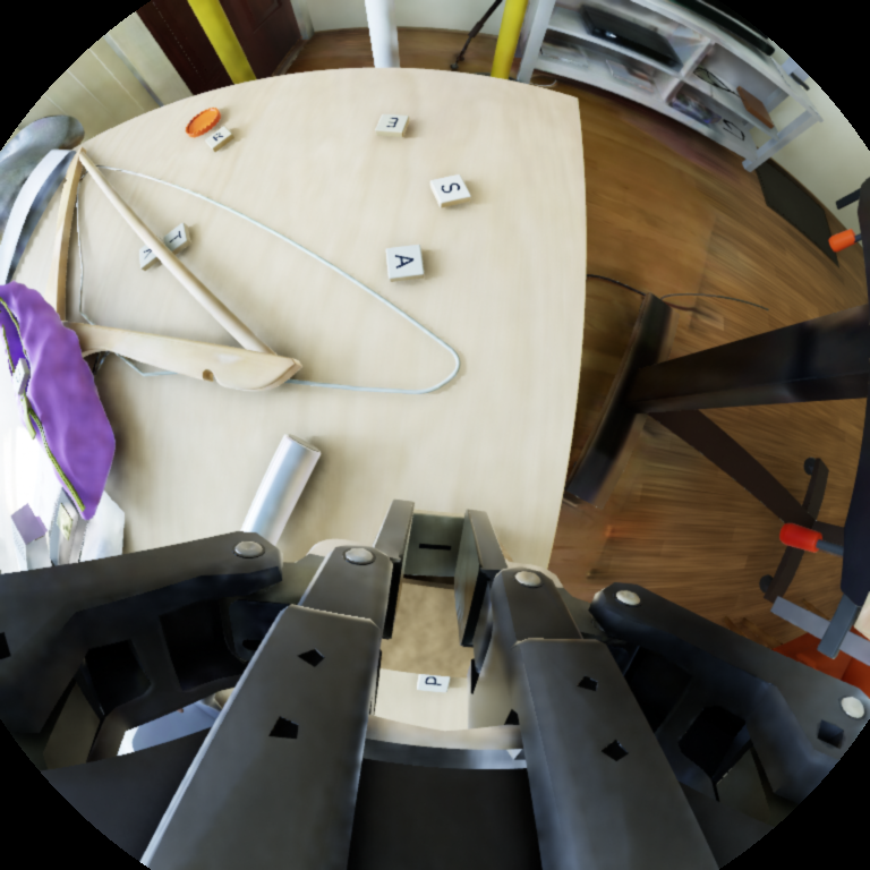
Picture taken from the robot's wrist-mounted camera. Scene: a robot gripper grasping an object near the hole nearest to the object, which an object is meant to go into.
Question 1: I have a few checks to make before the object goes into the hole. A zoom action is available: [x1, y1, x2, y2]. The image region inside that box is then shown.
[330, 450, 490, 610]
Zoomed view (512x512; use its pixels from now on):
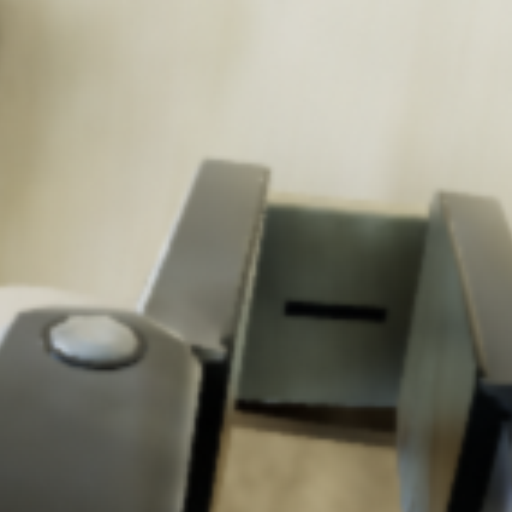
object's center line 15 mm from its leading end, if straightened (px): (337, 245)
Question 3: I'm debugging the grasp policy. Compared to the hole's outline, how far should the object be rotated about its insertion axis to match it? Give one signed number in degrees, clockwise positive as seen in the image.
13°
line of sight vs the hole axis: 66°
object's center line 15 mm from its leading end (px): (337, 244)
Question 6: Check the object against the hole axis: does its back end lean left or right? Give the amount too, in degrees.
0°
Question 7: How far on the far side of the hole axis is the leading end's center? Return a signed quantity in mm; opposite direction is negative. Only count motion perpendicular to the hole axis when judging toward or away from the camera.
-2.8
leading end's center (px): (312, 393)
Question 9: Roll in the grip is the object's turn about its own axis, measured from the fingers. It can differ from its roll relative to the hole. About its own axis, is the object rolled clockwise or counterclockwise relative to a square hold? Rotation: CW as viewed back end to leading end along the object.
counterclockwise
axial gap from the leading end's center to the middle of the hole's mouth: 2.5 mm
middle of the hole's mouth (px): (335, 409)
